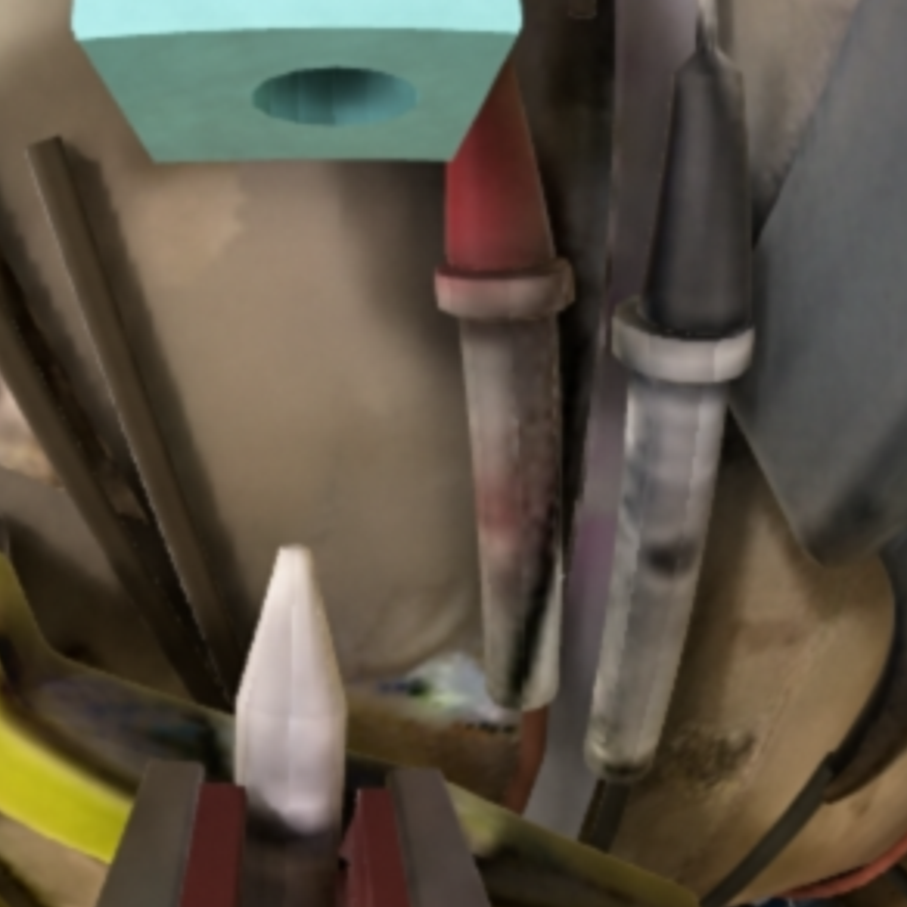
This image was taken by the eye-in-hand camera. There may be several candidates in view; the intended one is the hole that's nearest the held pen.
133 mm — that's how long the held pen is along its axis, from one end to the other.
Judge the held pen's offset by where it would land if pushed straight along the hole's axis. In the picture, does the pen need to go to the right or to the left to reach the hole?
It needs to go to the right.

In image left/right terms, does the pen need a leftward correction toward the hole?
No

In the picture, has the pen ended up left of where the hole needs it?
Yes

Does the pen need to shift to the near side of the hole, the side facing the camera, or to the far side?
near

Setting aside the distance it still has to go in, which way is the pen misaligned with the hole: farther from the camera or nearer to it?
Farther
